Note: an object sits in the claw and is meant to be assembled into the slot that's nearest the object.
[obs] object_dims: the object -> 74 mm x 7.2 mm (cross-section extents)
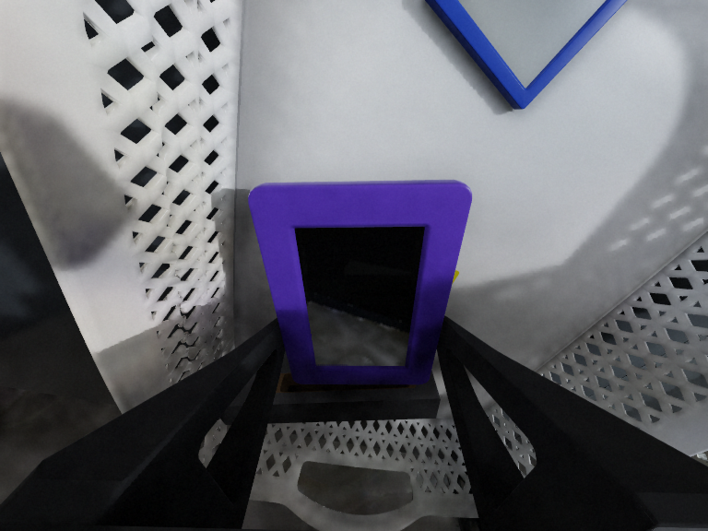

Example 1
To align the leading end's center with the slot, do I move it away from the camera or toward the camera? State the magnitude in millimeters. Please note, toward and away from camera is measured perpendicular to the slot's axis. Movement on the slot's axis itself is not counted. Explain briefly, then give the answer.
Leading end at (360, 379), slot at (344, 380)
Gap along the axis ≈ 12.4 mm
Pushed straight in, it lands at (361, 391)
Its miss has a component of 14.2 px toward the camera
Scale that way ≈ 1.62 px/mm
Offset = 14.2 / 1.62 = 8.8 mm
Answer: 8.8 mm away
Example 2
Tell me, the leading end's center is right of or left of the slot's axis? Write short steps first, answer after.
Leading end at (360, 379), slot at (344, 380)
Gap along the axis ≈ 12.4 mm
Pushed straight in, it lands at (361, 391)
Its miss has a component of 15.5 px right
Scale that way ≈ 1.67 px/mm
Offset = 15.5 / 1.67 = 9.3 mm
Answer: right
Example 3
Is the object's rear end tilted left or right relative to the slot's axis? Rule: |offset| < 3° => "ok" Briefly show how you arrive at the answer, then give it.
Leading end at (360, 379)
50 mm back along its center line: (359, 311)
If it were straight, that would be at (353, 315)
The difference has a component of 6.9 px right
At about 2.24 px/mm, that's 6.9 / 2.24 = 3.1 mm
Its rear end leans asin(3.1 / 50) = 4° that way, so its leading end points left
Answer: right
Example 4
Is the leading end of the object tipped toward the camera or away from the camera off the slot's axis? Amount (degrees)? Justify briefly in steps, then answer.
If it were straight, the object would be seen about 31° from end-on
It's seen about 33° from end-on
Its rear end leans 33 - 31 = 2° away from the camera, so its leading end points toward the camera
Answer: 2° toward
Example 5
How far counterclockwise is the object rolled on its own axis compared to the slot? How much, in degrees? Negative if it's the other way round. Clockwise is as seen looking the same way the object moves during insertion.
-1
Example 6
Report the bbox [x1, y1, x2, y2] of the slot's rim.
[279, 368, 410, 392]
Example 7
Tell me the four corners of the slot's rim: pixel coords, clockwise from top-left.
(284, 373), (406, 368), (410, 387), (279, 392)
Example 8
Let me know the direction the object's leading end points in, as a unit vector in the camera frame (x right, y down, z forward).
[0.02, 0.86, 0.51]
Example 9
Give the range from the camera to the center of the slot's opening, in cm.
16.0 cm
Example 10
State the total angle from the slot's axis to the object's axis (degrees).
4
